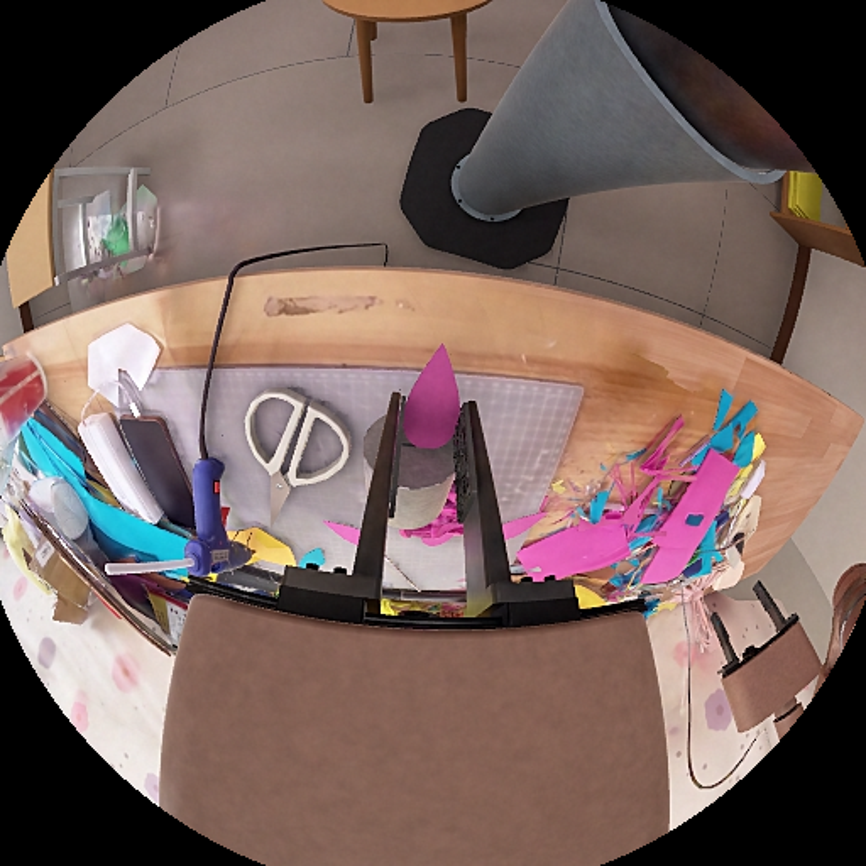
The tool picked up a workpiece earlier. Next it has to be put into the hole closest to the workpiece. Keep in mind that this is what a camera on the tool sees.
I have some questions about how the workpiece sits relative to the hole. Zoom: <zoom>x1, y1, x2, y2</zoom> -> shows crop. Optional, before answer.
<zoom>360, 310, 530, 480</zoom>
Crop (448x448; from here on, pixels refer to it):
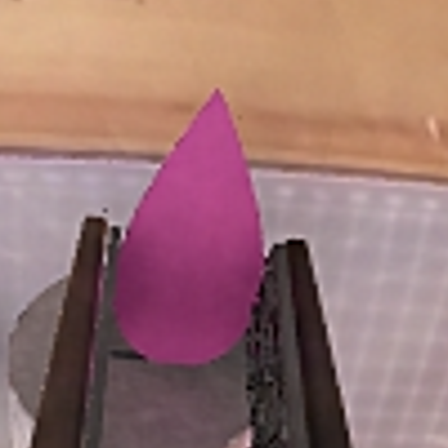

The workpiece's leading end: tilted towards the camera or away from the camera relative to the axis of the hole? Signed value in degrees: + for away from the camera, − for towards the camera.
-2

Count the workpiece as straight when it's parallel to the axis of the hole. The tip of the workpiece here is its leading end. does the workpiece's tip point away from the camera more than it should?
no

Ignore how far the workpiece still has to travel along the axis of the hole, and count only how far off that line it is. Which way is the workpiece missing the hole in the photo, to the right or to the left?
It's missing it to the right.

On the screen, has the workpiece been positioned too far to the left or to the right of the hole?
It has been positioned too far to the right.

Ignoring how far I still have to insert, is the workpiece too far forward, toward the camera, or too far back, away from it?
It's too far forward.

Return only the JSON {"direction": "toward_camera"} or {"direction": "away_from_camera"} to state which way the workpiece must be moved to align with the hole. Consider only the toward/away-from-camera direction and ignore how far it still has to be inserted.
{"direction": "away_from_camera"}

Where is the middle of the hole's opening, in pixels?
x=139, y=356

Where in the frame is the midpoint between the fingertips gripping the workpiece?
x=187, y=282

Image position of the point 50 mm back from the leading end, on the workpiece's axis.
x=206, y=166

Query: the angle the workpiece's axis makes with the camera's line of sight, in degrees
39 degrees

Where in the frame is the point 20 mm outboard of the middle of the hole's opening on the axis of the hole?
x=147, y=292

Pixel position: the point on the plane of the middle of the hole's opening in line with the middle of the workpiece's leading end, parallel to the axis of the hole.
x=173, y=370

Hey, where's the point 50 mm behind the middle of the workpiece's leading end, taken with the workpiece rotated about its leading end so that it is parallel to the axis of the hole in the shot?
x=212, y=173
